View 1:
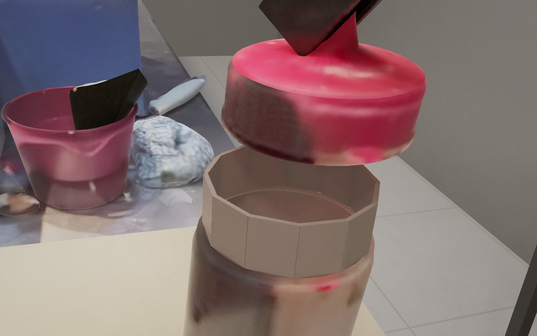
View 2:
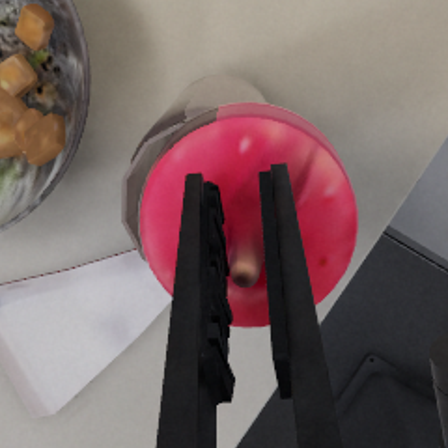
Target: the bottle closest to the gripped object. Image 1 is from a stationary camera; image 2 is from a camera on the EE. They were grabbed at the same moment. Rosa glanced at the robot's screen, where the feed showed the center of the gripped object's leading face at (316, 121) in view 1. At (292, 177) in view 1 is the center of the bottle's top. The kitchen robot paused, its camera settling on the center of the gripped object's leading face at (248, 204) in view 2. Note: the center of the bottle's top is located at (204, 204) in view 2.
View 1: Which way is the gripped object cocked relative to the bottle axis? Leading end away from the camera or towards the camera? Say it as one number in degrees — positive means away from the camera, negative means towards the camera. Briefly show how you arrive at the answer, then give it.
If it were straight, the gripped object would be seen about 69° from end-on
It's seen about 67° from end-on
Its rear end leans 69 - 67 = 2° towards the camera, so its leading end points away from the camera
Answer: 2
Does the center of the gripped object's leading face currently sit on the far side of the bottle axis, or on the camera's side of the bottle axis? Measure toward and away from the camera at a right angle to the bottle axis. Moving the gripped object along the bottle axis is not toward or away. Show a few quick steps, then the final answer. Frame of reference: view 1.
View 1: leading end at (316, 121), bottle at (292, 177)
View 2: leading end at (248, 204), bottle at (204, 204)
Let g be the gap along the axis, d the offset away from view 1's camera, and s the offset to the right in view 1
s ≈ 5.5 mm
In view 1 it looks 18.6 mm out along the axis: 0.89 g + 0.46 d - 0.01 s = 18.6
In view 2 it looks -4.5 mm out along the axis: 0.23 g - 0.8 d + 0.56 s = -4.5
Solving: g = 14.0 mm, d = 13.5 mm
Answer: Far side
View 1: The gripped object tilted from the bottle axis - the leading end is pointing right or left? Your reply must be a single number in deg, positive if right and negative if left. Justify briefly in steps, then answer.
Leading end at (316, 121)
20 mm back along its center line: (323, 60)
If it were straight, that would be at (324, 59)
The difference has a component of 0.7 px left
At about 3.31 px/mm, that's 0.7 / 3.31 = 0.2 mm
Its rear end leans asin(0.2 / 20) = 1° that way, so its leading end points right
Answer: 1
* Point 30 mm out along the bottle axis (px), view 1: (302, 84)
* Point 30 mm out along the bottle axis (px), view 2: (195, 227)
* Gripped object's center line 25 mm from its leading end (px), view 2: (245, 225)
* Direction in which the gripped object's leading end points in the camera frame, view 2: [0.04, -0.16, 0.99]
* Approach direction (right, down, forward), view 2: [0.02, -0.15, 0.99]
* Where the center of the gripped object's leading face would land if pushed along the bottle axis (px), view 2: (248, 195)
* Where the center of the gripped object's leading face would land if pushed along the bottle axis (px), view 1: (312, 160)
